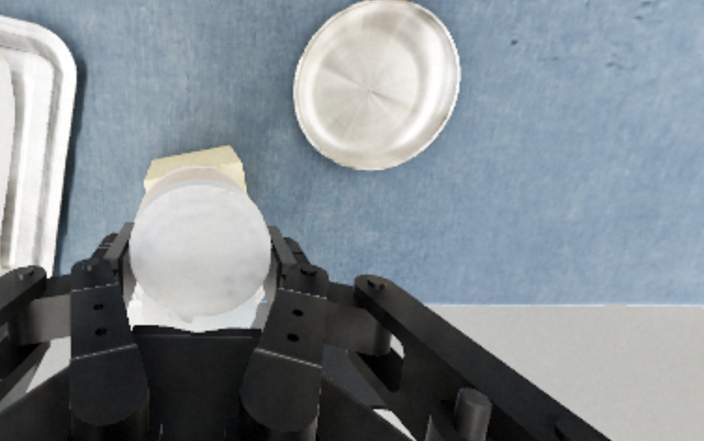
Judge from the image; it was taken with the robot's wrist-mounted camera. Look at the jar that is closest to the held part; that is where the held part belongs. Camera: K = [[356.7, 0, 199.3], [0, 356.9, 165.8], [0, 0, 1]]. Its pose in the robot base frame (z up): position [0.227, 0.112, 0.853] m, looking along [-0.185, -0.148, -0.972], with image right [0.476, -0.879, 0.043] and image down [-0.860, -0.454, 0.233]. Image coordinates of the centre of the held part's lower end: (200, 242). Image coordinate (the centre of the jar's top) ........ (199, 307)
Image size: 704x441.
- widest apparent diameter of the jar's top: 117 px
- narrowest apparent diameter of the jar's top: 102 px
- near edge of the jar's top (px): (194, 253)
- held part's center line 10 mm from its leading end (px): (200, 254)
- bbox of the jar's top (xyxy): [140, 253, 257, 356]
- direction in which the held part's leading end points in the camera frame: [0.01, -0.22, 0.97]
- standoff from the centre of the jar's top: 2.3 mm
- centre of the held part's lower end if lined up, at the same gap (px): (199, 310)
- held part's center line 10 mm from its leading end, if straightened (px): (201, 254)
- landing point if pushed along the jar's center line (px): (200, 240)

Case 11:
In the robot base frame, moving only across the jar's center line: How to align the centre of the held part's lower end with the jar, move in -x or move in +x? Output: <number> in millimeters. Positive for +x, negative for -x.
-26.6

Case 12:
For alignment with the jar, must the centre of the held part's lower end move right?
no

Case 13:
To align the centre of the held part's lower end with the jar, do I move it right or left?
left

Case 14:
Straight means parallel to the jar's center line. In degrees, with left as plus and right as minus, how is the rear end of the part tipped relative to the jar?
+3°

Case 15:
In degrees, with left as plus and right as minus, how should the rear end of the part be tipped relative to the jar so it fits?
-3°

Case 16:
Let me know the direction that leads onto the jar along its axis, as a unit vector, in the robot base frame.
[0.00, 0.00, -1.00]

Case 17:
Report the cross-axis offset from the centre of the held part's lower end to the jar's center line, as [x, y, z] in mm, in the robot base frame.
[-26.6, -14.1, 0.0]

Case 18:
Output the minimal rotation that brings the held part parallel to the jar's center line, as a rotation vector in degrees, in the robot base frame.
[3, 1, 0]

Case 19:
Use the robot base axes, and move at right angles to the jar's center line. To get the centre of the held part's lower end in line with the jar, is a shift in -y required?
yes

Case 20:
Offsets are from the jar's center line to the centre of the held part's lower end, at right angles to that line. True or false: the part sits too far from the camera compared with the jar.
False

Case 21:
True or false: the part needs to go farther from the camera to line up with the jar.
True
